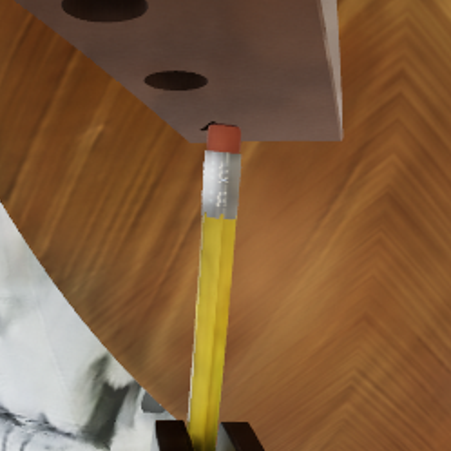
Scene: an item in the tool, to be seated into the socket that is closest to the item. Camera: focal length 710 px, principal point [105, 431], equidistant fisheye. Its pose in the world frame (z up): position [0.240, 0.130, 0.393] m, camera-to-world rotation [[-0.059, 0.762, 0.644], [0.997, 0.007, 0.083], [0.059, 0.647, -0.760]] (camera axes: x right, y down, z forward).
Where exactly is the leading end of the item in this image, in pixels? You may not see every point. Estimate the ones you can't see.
[225, 123]

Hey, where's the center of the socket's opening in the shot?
[176, 81]

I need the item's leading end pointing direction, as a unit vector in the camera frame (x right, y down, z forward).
[0.02, -0.88, -0.47]

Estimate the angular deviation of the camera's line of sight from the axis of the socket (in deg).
72.5

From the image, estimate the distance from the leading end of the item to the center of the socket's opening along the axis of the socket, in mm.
8.9

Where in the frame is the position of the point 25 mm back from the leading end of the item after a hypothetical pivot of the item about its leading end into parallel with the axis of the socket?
[225, 248]

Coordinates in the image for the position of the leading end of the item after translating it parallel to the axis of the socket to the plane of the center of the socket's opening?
[224, 81]

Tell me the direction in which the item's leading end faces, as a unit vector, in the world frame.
[-0.98, -0.02, -0.21]

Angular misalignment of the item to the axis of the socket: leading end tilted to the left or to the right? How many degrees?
3.3 degrees right

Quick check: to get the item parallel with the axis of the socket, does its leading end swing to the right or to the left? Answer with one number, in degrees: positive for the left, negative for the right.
3.3

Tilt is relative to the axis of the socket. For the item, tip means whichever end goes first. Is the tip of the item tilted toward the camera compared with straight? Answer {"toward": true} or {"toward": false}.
{"toward": true}

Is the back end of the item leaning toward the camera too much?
No

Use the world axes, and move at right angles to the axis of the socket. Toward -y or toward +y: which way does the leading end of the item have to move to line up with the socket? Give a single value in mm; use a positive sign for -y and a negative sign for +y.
9.3

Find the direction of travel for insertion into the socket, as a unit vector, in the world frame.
[-0.87, -0.02, -0.49]

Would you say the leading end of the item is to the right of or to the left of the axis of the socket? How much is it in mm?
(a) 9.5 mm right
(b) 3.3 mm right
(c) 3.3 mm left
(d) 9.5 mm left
a

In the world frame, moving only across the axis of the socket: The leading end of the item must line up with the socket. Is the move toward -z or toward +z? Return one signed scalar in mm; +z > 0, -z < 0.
-1.8

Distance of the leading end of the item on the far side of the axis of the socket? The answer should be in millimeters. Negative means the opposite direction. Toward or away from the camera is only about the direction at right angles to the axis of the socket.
-0.2
